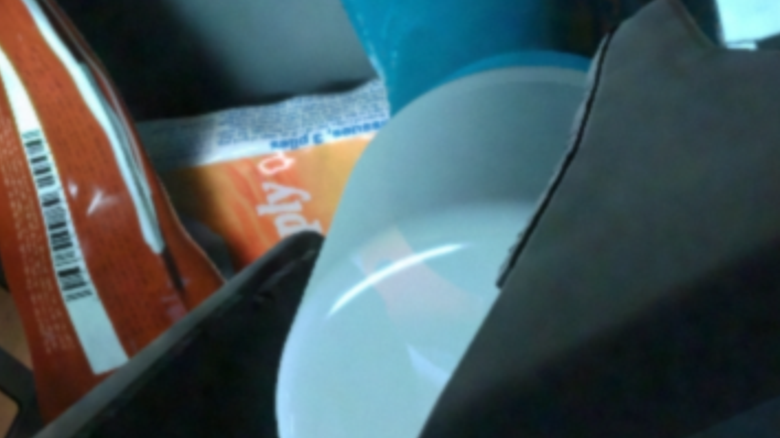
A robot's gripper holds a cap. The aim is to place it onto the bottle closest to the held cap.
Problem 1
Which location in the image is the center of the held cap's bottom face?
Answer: (535, 246)
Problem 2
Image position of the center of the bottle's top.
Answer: (535, 190)
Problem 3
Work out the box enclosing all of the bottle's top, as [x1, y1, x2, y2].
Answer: [385, 57, 687, 311]
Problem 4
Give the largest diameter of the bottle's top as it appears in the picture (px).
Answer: 301 px
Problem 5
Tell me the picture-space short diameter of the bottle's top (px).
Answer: 254 px
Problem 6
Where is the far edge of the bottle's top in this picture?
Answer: (541, 312)
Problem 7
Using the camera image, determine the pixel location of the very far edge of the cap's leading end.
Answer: (543, 413)
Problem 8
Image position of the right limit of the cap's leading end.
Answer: (738, 243)
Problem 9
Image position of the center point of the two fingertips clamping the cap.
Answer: (488, 181)
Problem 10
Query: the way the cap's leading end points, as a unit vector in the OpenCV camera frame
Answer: [0.12, -0.37, 0.92]
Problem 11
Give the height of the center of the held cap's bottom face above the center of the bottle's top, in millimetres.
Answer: 5.0 mm
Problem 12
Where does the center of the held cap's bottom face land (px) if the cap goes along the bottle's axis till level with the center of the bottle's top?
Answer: (533, 212)
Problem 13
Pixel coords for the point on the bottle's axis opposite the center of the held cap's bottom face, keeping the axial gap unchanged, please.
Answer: (537, 223)
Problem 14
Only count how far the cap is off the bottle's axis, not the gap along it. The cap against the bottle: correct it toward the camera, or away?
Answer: toward the camera
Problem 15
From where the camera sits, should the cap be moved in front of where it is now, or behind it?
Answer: in front
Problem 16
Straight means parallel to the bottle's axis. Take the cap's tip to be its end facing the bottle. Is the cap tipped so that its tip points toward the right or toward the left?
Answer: Its tip points toward the right.
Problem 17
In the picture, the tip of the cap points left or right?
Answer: right
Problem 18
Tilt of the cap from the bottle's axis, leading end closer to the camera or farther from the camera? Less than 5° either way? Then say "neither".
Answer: Farther
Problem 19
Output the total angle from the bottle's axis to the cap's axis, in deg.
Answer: 7°
